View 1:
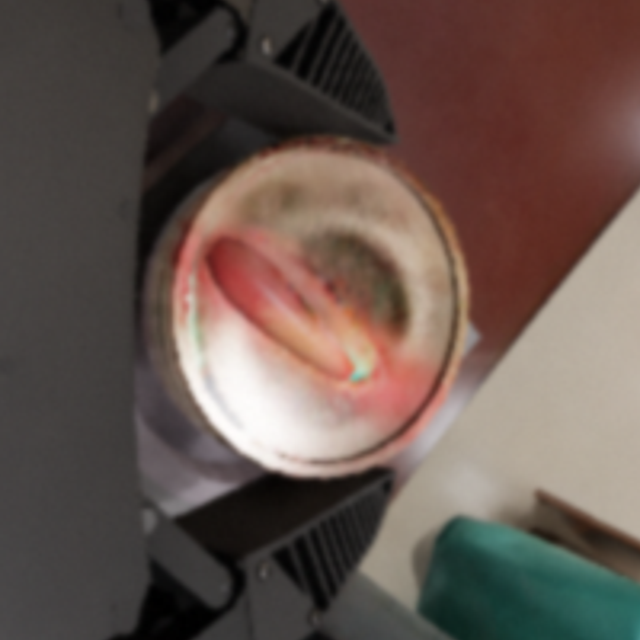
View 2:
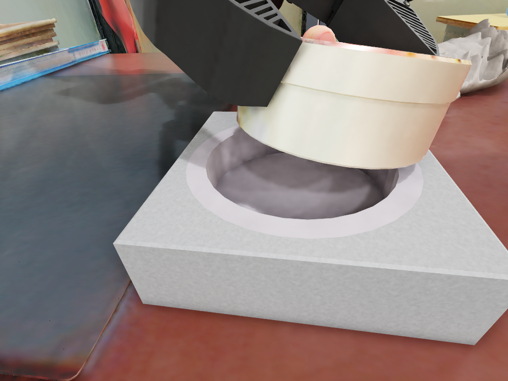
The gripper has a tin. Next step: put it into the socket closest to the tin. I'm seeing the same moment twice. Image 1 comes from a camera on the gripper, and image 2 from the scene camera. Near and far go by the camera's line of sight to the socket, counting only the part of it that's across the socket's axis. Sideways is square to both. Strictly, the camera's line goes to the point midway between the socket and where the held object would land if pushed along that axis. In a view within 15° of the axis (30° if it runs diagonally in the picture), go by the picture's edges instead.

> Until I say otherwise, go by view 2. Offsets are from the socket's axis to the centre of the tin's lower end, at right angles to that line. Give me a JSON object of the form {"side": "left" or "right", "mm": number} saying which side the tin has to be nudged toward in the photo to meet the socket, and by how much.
{"side": "left", "mm": 10.6}
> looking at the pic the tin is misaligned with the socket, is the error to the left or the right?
to the right
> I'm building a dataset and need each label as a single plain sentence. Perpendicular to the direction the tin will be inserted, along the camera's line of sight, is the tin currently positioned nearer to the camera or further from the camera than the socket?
It is positioned further from the camera.
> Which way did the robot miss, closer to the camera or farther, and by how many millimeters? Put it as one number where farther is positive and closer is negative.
+10.2 mm
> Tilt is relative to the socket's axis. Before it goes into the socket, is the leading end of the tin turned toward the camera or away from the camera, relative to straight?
toward
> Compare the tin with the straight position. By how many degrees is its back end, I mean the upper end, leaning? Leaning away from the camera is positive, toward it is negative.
+7°
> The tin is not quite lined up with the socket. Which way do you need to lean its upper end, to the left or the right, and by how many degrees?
To the left, 8°
